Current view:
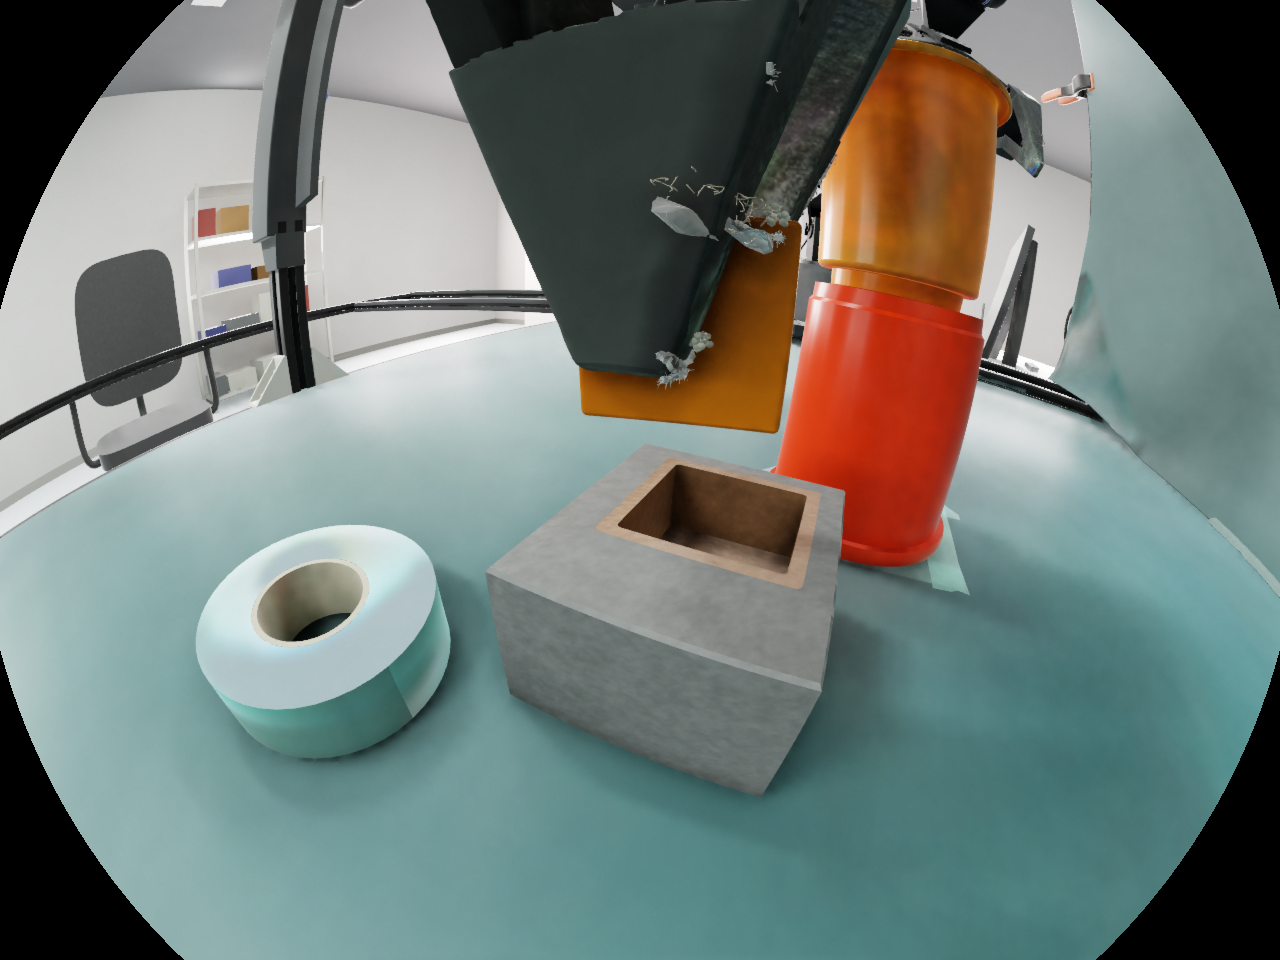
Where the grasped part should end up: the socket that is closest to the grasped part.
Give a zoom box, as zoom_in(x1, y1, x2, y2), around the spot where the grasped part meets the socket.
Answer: zoom_in(350, 260, 920, 830)
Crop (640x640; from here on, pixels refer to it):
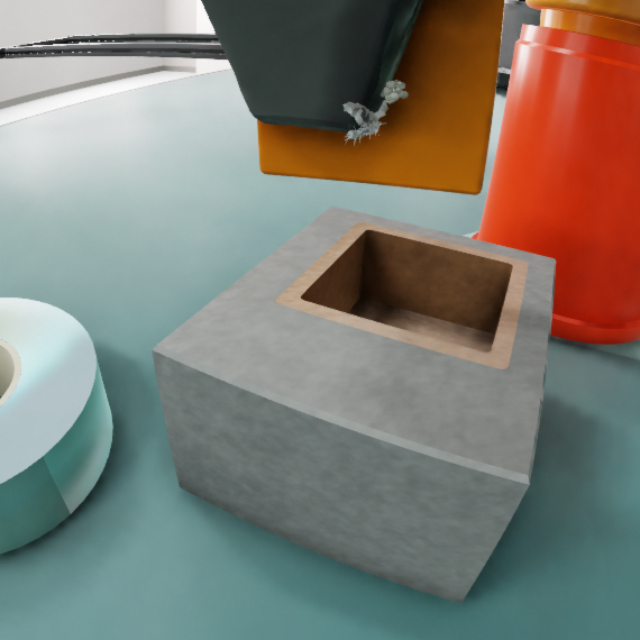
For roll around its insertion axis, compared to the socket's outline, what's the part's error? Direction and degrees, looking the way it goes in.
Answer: Counterclockwise 12.9°
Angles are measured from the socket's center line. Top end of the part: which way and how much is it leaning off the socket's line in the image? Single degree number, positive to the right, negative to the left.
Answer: -1.9°
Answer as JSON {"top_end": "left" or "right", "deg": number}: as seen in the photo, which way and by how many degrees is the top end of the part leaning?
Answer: {"top_end": "left", "deg": 1.9}
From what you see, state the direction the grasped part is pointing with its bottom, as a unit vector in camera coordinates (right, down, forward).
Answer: [0.00, 0.85, 0.53]
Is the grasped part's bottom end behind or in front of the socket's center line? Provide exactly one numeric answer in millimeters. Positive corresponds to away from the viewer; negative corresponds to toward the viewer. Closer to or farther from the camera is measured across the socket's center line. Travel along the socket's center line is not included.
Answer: -6
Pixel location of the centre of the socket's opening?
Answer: (418, 280)
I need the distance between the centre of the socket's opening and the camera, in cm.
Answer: 8.0 cm
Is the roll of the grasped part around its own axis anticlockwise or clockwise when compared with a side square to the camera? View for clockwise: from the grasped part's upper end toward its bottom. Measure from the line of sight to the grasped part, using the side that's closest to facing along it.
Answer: clockwise
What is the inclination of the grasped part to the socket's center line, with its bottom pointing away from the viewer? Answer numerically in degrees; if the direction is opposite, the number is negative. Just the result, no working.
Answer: +6.2
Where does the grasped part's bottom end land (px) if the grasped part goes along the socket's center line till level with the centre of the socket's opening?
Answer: (365, 292)
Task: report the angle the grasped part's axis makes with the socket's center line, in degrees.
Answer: 6.4 deg
